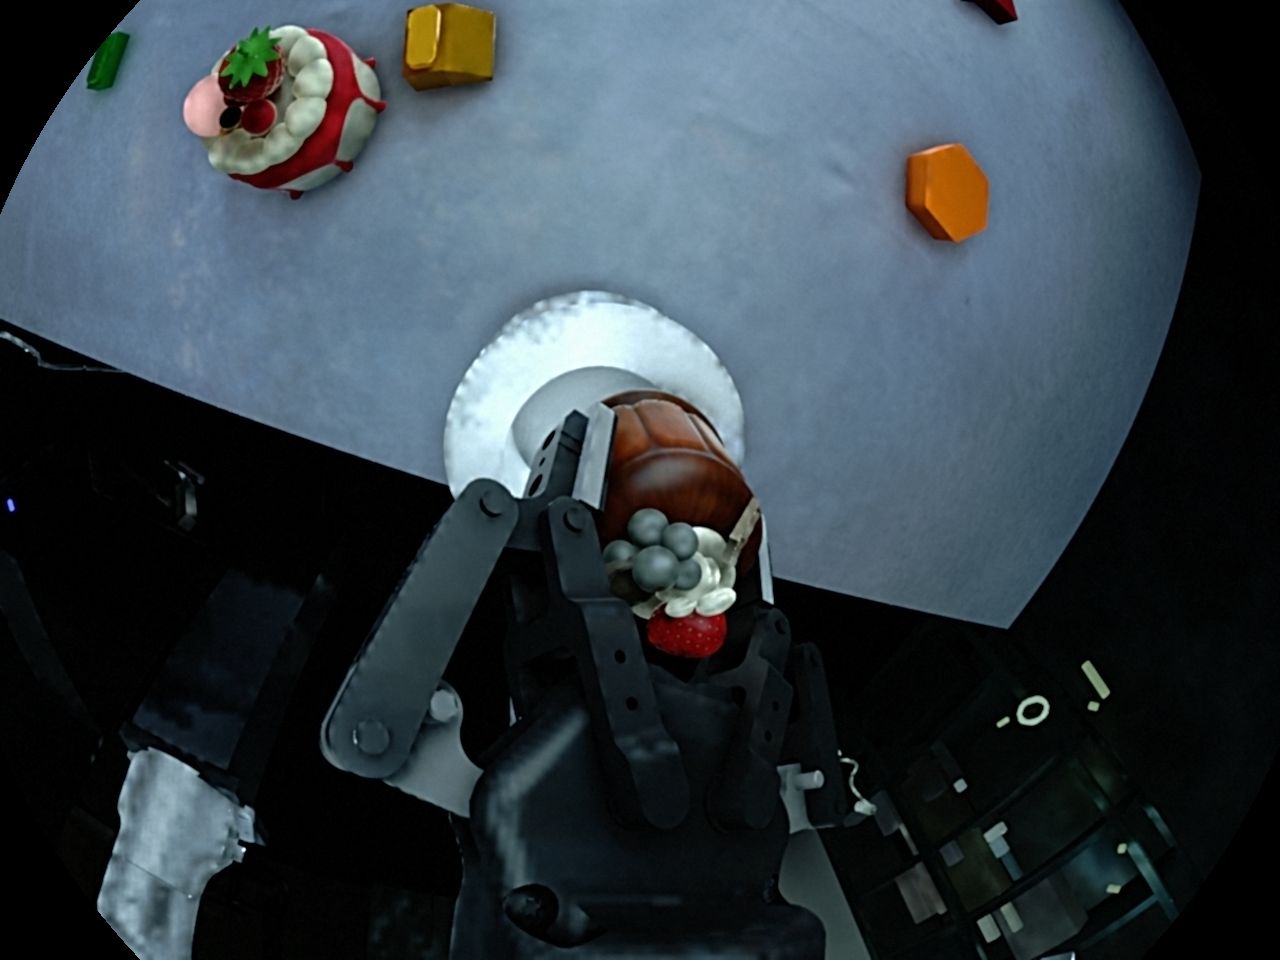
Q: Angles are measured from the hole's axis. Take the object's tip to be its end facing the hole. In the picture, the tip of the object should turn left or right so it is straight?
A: right
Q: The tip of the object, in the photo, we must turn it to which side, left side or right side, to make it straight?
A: right
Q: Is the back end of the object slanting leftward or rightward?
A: It slants rightward.
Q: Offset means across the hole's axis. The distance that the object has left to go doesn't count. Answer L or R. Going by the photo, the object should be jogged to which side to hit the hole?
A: L
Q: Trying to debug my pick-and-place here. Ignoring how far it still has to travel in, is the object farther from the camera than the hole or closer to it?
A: Farther
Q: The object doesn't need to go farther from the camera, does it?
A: No, it doesn't.
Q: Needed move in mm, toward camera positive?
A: 9.6 mm
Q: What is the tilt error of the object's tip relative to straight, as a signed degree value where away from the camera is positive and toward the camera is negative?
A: +2°
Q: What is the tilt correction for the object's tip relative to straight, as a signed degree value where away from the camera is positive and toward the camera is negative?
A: -2°
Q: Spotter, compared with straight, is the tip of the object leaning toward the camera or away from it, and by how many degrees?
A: Away from the camera, 2°
